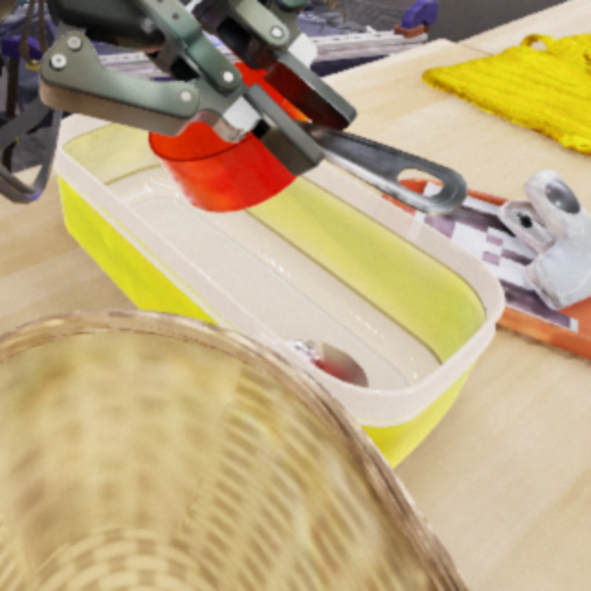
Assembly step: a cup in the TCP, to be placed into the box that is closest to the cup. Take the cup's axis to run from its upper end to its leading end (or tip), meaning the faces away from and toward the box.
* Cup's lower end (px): (246, 160)
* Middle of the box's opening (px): (241, 194)
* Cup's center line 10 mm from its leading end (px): (238, 145)
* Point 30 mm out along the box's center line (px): (247, 143)
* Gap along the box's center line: 20 mm
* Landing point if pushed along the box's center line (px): (242, 194)
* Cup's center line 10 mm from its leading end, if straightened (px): (248, 143)
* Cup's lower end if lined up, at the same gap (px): (245, 160)

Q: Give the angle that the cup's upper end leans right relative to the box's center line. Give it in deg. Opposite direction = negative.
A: -29

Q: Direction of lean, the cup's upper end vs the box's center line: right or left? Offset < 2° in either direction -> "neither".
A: Left

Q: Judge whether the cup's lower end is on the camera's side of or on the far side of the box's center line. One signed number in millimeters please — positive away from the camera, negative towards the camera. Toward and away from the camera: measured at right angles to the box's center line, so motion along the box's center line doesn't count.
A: 0

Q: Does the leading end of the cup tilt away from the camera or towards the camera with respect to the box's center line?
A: Away
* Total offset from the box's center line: 0 mm
